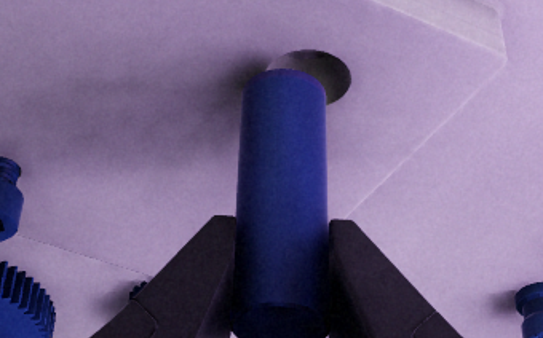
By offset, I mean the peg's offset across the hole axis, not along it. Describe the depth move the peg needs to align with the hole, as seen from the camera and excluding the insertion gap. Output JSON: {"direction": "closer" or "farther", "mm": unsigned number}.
{"direction": "farther", "mm": 3.1}

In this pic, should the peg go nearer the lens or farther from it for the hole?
Farther

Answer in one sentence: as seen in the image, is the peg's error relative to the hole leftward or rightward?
Its error is leftward.
